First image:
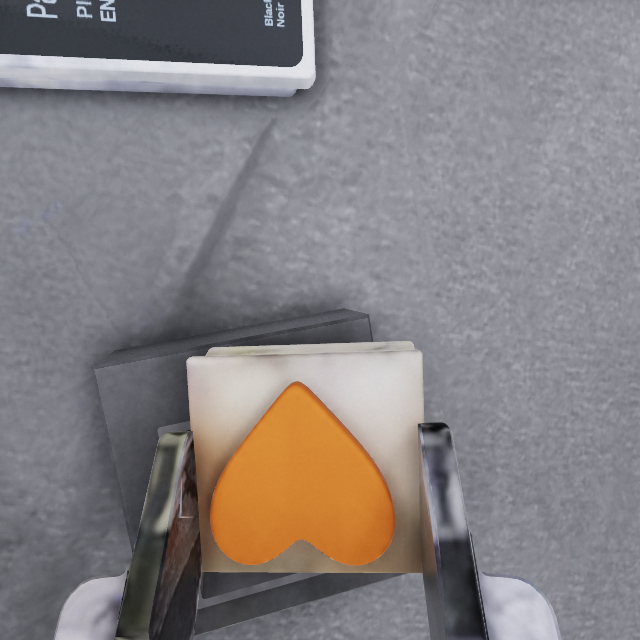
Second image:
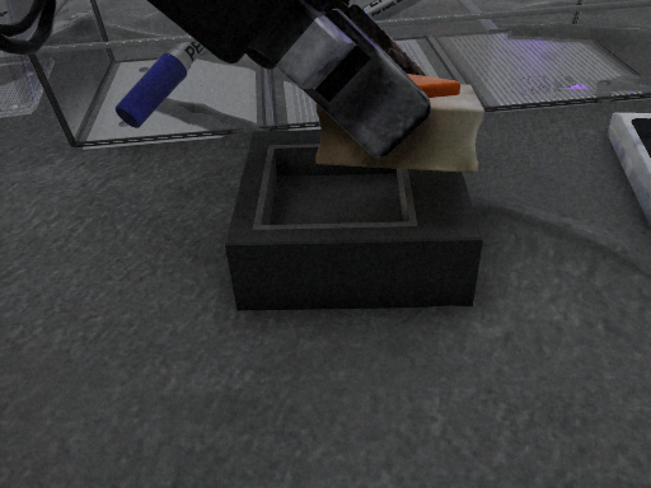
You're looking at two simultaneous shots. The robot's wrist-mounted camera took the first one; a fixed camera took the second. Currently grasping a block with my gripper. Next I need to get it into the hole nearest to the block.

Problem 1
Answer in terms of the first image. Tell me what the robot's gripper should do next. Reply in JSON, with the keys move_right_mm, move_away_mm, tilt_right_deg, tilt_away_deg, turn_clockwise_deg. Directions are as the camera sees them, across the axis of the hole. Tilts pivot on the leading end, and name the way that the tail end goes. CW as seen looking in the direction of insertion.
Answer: {"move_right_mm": -14.8, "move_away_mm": 19.5, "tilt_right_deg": 15, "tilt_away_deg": 6, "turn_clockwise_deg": -7}
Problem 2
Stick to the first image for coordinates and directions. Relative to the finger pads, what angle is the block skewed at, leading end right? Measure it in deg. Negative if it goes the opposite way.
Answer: 0
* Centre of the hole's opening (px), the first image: (276, 496)
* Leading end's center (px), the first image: (314, 438)
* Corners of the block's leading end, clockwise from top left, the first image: (211, 347), (412, 340), (417, 530), (222, 530)
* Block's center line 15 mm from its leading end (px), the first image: (308, 460)
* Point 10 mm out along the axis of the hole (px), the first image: (280, 512)
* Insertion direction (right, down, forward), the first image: [-0.20, -0.08, 0.98]
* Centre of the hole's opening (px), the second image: (335, 181)
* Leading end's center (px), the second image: (397, 148)
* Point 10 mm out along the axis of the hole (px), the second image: (334, 157)
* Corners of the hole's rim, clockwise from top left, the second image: (274, 148), (397, 144), (409, 221), (260, 225)
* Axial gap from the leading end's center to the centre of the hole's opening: 19.4 mm
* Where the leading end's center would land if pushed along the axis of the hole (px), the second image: (396, 196)
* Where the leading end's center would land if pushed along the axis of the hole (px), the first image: (301, 416)
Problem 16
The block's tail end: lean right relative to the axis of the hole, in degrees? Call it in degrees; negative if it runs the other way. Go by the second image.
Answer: 3
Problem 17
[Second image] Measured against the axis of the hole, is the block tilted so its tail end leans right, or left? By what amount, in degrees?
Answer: 3 deg right
